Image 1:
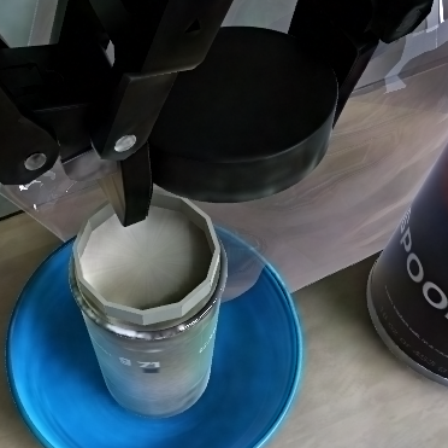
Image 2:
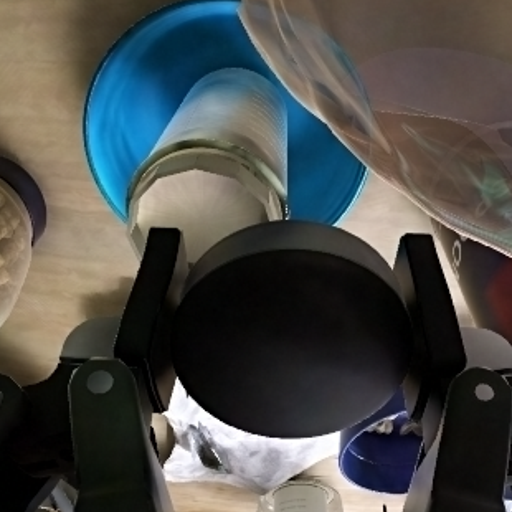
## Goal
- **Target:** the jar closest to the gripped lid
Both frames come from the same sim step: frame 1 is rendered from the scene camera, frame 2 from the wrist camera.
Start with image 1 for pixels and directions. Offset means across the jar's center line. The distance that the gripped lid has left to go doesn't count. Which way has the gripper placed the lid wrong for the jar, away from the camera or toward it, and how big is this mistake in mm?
Away from the camera, 13 mm.
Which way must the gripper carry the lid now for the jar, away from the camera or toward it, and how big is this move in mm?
Toward the camera, 13 mm.
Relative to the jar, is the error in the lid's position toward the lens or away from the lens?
Away from the lens
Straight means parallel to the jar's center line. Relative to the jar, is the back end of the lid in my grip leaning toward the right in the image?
No
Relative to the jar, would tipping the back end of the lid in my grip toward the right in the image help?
Yes
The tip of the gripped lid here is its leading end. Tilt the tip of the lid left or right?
Left
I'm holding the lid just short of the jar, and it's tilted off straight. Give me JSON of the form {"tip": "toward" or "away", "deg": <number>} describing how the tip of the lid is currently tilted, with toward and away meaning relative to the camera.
{"tip": "toward", "deg": 6}
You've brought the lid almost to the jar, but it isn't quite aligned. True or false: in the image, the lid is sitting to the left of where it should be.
False
